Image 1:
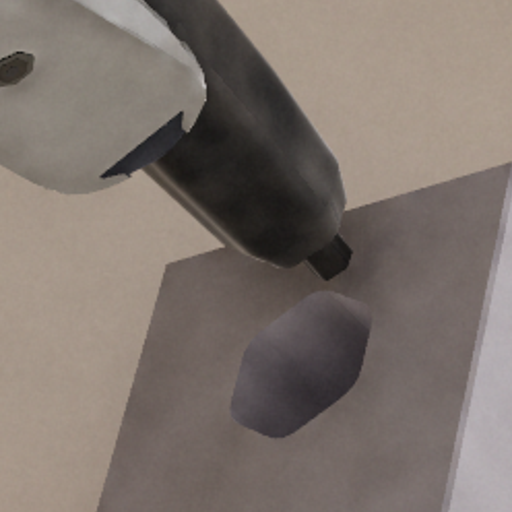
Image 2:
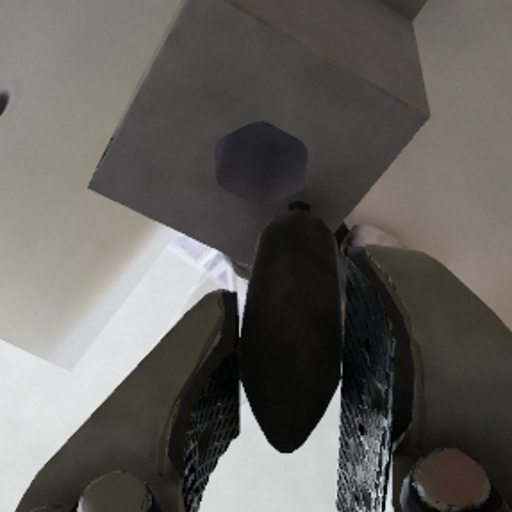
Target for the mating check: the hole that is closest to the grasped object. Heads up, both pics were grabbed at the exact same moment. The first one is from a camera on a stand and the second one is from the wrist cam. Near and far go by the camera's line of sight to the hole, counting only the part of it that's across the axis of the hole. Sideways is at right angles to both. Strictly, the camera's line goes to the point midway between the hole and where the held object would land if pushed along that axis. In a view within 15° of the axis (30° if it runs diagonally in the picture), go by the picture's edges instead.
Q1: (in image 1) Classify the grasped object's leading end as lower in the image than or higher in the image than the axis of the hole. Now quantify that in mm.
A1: higher, 11 mm

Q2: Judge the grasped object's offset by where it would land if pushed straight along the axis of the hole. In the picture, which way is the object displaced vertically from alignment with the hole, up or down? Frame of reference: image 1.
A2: Up
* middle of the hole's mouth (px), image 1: (300, 363)
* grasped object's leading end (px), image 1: (333, 262)
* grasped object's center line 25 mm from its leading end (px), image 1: (215, 128)
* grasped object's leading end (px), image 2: (299, 210)
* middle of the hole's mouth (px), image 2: (261, 165)
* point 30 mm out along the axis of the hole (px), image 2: (246, 258)
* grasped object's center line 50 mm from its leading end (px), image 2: (287, 410)
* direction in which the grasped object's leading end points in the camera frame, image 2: [0.05, -0.64, 0.76]
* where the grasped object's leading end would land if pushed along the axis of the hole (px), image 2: (299, 203)
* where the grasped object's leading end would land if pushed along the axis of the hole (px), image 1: (346, 275)

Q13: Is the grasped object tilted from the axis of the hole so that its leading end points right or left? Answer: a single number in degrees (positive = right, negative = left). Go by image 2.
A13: -1
